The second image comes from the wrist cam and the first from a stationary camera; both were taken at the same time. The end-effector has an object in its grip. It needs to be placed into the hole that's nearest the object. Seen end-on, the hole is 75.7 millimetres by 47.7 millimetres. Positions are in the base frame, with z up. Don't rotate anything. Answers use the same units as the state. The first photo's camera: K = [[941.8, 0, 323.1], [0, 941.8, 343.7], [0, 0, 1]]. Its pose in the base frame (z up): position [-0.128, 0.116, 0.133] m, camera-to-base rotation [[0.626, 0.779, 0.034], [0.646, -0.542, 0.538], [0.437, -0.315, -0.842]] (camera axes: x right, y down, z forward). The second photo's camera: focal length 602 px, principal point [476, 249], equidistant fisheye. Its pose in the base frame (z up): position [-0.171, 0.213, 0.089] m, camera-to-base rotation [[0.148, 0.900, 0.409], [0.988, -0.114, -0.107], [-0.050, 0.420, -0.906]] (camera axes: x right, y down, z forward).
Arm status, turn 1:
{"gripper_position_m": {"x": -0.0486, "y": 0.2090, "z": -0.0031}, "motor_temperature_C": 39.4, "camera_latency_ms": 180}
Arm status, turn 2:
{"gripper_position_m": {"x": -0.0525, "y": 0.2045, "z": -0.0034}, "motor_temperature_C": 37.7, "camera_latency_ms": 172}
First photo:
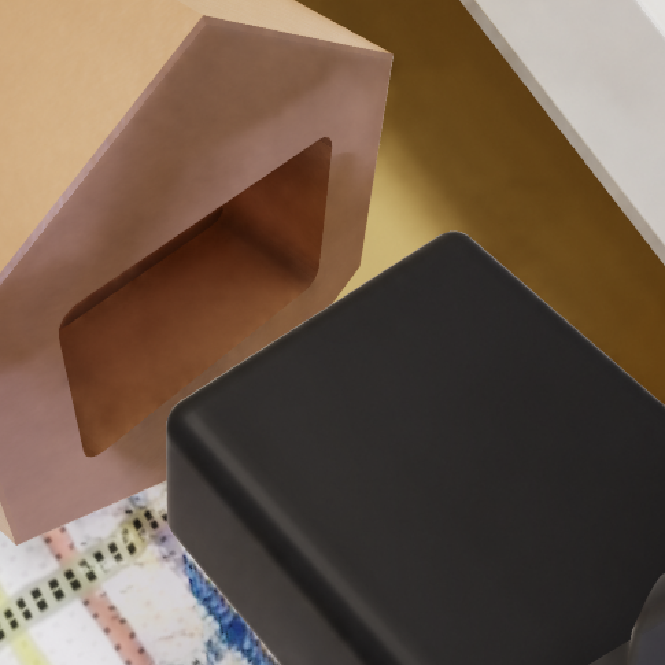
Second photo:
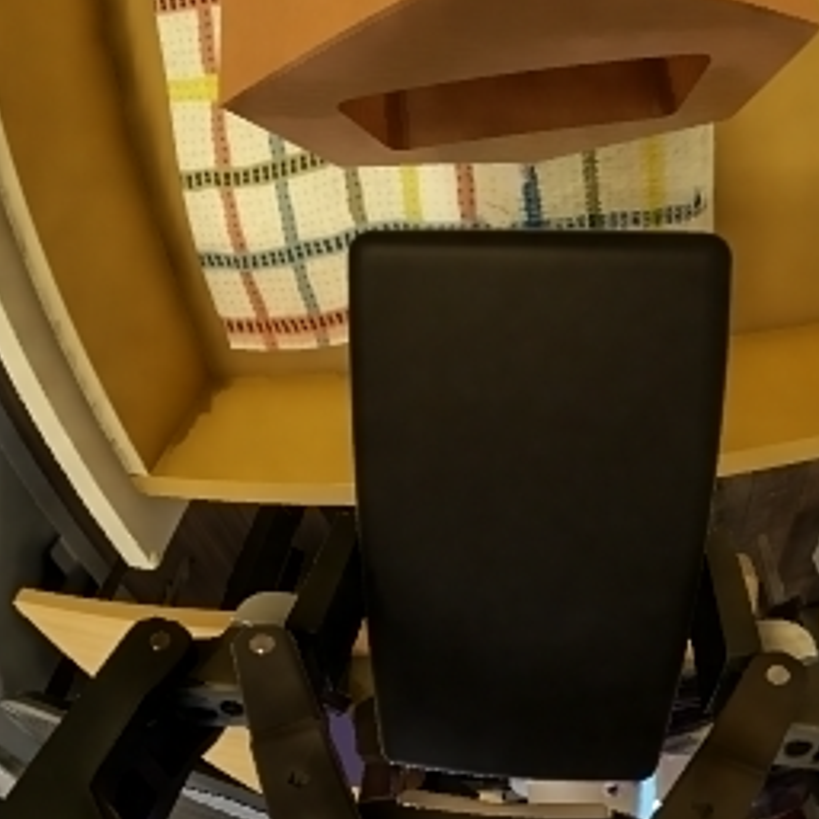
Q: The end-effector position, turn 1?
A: {"x": -0.0486, "y": 0.2090, "z": -0.0031}
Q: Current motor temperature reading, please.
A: 37.7 C
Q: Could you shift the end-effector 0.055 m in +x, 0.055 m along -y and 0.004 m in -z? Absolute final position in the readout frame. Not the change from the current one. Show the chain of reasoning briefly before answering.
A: Now at {"x": -0.0525, "y": 0.2045, "z": -0.0034}
Move by {"x": 0.0550, "y": -0.0550, "z": -0.0040}
x: -0.0525 + 0.0550 = 0.0025
y: 0.2045 - 0.0550 = 0.1495
z: -0.0034 - 0.0040 = -0.0074
Final answer: {"x": 0.0025, "y": 0.1495, "z": -0.0074}
